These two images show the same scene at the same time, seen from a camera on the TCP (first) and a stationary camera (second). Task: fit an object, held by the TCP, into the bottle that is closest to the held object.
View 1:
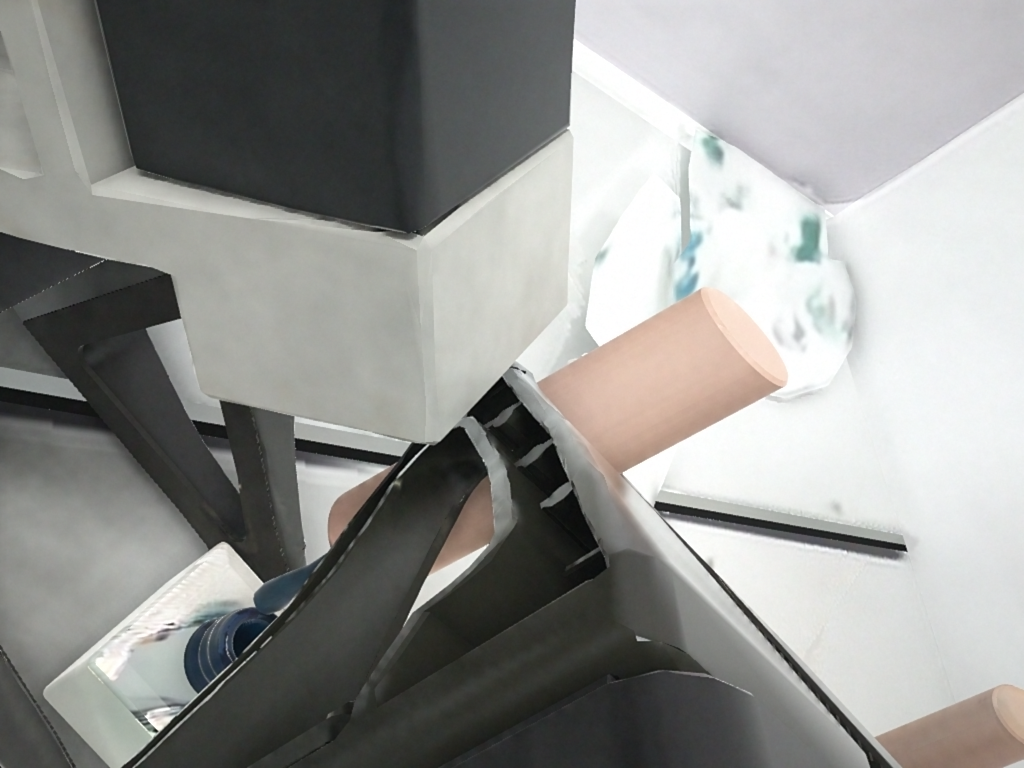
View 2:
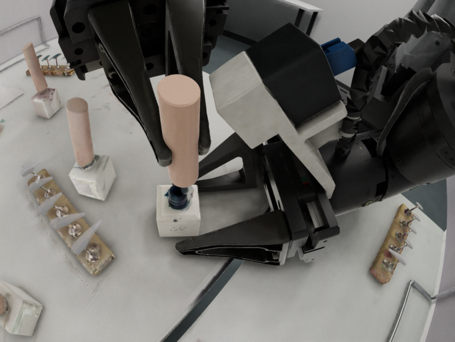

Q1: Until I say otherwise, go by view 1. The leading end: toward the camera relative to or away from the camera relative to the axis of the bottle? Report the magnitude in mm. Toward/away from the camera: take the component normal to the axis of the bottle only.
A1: away, 2 mm
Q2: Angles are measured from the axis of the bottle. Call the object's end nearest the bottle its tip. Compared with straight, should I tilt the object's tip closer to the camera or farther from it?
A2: Farther from the camera.
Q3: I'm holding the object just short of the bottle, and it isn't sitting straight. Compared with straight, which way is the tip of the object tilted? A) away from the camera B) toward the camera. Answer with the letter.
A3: B
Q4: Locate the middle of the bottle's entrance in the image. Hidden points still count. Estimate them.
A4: (258, 642)
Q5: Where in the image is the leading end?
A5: (261, 603)
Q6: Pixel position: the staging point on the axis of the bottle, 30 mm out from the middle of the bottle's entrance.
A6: (355, 591)
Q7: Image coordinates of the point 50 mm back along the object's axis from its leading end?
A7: (504, 468)
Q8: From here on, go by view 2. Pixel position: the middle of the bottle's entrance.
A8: (178, 190)
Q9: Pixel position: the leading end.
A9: (185, 191)
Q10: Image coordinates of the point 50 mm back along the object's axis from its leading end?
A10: (181, 148)
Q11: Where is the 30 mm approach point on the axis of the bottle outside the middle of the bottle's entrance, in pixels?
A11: (178, 159)
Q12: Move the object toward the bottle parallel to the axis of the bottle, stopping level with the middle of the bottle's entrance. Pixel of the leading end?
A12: (185, 194)
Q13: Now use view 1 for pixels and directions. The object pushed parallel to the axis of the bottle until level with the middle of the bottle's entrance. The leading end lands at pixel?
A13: (252, 608)
